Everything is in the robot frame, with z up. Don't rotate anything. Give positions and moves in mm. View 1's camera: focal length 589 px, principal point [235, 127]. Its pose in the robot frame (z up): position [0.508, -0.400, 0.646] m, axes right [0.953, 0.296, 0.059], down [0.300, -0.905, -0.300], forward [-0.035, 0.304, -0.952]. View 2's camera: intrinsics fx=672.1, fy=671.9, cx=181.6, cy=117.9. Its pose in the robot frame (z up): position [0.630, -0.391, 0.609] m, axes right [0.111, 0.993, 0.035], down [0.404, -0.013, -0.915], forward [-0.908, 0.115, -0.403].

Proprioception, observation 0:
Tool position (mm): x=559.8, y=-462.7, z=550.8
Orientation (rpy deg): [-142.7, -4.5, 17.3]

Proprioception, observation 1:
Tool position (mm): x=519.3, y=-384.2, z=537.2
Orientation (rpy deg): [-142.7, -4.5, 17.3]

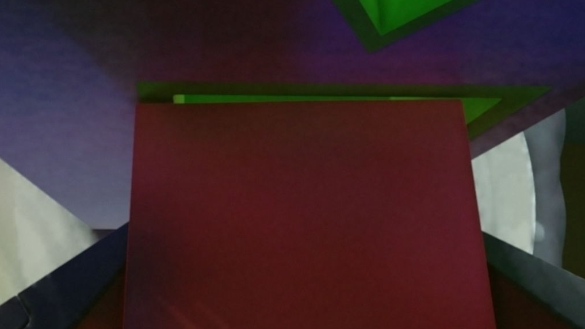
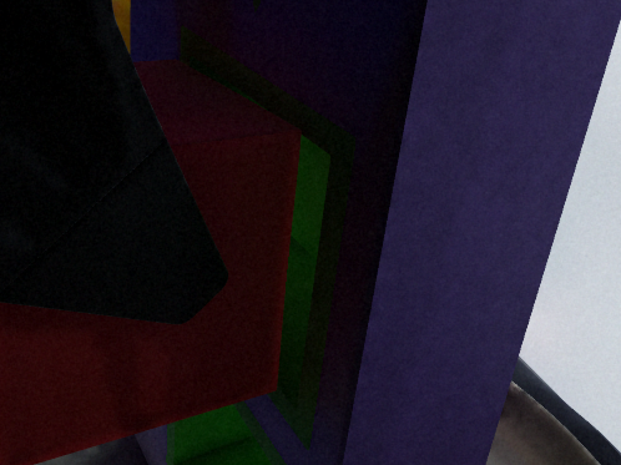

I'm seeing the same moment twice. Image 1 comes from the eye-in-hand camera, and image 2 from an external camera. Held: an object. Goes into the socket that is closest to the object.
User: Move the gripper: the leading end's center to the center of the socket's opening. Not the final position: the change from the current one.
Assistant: x=3.8, y=2.5, z=0.1
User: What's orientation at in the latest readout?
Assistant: [-142.7, -4.5, 17.3]
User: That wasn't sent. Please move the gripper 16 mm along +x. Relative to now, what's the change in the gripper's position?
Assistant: x=16.0, y=0.0, z=0.0
